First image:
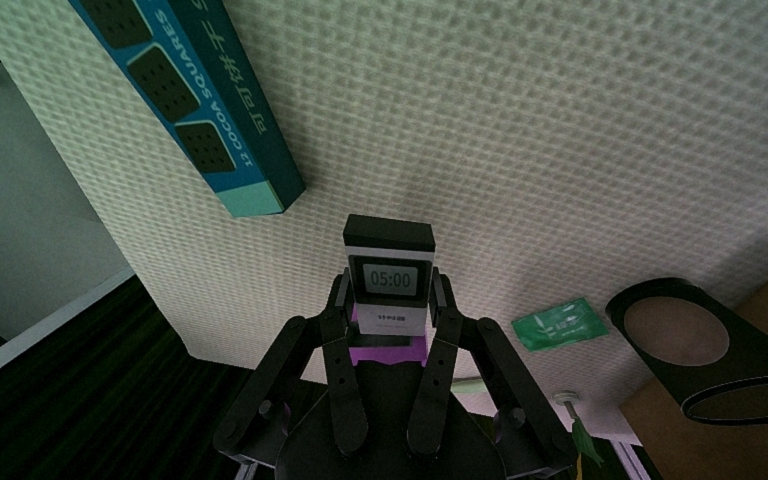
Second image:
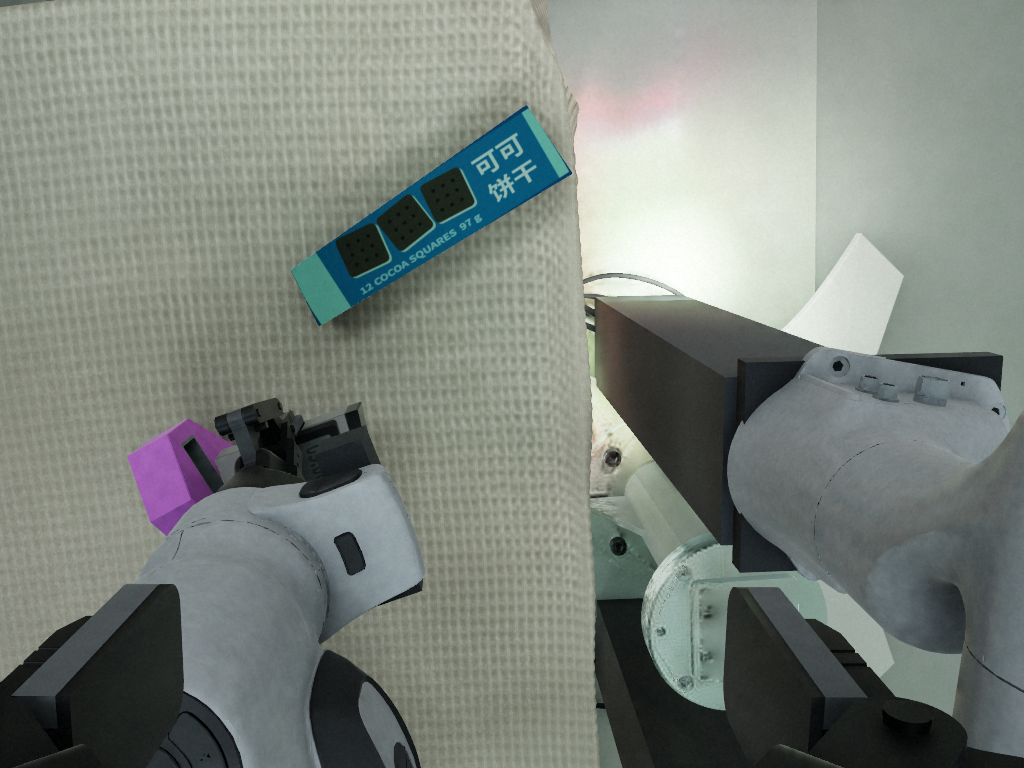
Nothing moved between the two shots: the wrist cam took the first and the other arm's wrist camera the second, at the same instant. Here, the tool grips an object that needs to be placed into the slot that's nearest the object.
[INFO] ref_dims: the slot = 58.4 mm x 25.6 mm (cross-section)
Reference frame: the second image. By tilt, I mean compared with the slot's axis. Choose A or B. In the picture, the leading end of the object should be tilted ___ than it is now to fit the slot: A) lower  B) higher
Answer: A
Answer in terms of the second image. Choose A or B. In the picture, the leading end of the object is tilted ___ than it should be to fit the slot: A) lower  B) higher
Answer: B
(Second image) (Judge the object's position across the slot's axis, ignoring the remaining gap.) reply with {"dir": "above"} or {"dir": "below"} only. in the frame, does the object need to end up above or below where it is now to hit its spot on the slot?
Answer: {"dir": "above"}
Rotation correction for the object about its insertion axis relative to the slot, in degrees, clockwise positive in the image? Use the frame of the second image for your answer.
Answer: +2
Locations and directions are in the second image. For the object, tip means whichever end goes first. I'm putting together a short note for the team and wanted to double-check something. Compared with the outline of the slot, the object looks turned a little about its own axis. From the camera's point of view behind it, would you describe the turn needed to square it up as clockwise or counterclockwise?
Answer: Clockwise
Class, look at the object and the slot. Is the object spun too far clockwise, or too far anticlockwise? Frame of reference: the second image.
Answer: anticlockwise
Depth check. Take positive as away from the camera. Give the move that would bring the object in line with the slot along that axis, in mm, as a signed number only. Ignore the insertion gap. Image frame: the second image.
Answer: -6.1
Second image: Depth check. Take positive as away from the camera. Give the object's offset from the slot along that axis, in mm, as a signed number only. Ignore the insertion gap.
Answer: +6.1
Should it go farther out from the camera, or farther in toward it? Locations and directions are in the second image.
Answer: Farther in toward the camera, 6.1 mm.
